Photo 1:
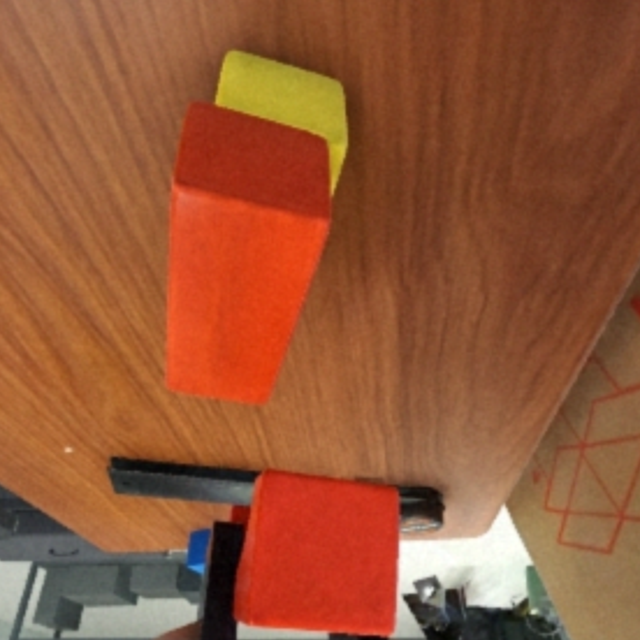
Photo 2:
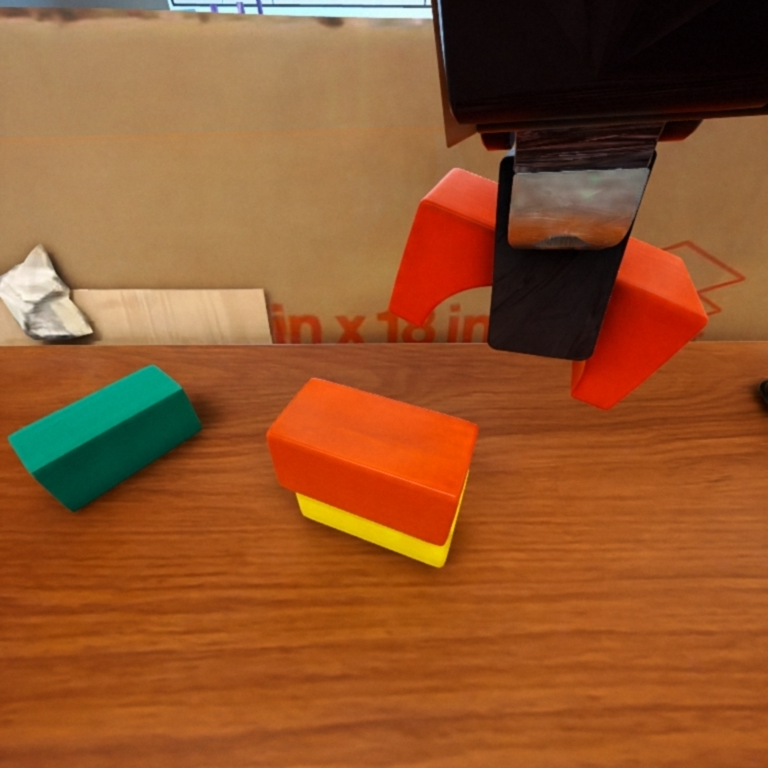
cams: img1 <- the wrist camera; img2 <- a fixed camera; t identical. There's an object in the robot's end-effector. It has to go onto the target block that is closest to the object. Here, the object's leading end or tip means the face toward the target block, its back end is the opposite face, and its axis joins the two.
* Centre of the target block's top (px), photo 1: (232, 325)
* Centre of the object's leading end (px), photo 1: (298, 499)
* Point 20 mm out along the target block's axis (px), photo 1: (224, 397)
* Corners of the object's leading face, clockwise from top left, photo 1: (262, 466), (402, 485), (319, 519), (229, 508)
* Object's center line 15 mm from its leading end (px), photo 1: (293, 558)
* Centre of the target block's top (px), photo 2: (374, 427)
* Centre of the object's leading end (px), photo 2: (501, 331)
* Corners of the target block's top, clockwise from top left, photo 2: (311, 374), (481, 421), (461, 501), (262, 433)
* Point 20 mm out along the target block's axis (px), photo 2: (373, 378)
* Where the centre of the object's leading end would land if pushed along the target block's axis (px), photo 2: (482, 402)
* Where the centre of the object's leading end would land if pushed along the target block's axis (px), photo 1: (299, 410)
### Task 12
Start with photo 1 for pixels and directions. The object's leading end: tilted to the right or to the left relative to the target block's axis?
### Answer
Right
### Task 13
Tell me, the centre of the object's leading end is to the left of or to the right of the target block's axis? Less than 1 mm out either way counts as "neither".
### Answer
Right
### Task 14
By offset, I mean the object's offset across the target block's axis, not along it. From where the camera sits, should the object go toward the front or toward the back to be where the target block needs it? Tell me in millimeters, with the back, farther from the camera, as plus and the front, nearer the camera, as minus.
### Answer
-32 mm
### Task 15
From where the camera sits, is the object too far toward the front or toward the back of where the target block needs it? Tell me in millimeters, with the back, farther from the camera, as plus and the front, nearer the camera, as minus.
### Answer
+32 mm
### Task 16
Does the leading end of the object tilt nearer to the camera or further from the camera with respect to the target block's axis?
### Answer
Nearer
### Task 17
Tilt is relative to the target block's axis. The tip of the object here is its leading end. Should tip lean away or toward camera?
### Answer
away
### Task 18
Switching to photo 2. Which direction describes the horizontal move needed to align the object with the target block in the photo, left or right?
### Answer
Left
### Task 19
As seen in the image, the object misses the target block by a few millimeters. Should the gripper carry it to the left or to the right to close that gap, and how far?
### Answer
To the left, 32 mm
